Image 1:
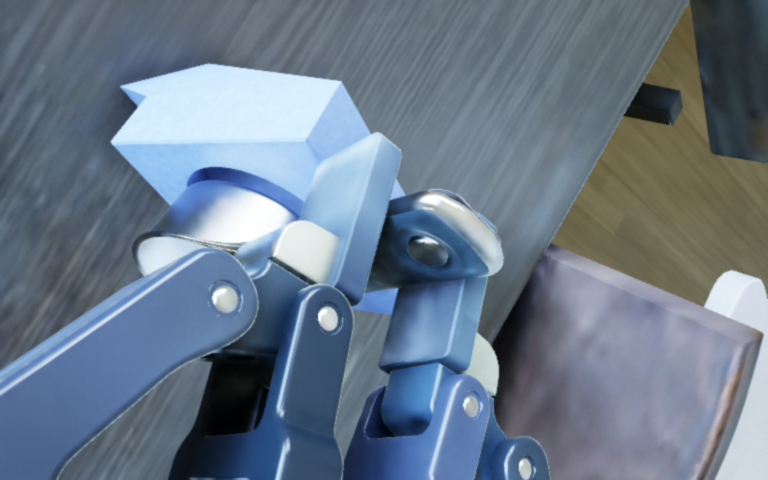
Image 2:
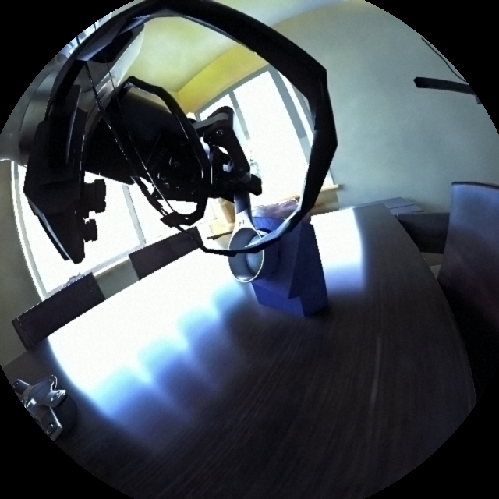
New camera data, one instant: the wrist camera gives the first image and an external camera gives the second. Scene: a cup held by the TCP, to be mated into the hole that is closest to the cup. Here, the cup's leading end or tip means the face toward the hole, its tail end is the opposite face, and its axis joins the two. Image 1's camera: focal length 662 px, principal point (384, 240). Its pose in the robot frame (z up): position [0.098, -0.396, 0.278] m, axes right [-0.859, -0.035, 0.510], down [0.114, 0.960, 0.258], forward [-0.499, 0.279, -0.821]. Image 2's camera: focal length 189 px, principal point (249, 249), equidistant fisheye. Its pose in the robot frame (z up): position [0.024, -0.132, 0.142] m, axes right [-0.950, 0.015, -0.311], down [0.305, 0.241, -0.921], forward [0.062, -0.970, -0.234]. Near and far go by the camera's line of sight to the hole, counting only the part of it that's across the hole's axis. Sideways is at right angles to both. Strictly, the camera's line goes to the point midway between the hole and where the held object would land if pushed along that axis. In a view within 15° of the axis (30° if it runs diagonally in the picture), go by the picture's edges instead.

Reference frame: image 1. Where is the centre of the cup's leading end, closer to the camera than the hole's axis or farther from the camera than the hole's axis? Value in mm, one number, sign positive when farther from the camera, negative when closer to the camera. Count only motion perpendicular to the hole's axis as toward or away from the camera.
+3.0
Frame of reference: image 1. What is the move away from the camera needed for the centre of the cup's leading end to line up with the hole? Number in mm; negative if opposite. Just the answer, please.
-3.0
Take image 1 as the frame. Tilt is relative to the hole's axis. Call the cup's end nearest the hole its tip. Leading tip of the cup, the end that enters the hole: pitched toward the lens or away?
Away
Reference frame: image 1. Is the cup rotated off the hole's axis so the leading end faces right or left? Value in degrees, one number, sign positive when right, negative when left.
-0.2
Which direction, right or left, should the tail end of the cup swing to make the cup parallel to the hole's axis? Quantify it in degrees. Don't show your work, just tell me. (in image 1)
0.2° left
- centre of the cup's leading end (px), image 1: (258, 234)
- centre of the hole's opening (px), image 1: (265, 226)
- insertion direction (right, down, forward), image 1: [0.38, -0.79, 0.49]
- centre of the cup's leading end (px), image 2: (260, 255)
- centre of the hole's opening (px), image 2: (261, 252)
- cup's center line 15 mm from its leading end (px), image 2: (250, 254)
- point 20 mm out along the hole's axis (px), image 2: (248, 252)
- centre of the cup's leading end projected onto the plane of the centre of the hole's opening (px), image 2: (261, 255)
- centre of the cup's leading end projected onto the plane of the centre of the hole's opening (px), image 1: (261, 228)
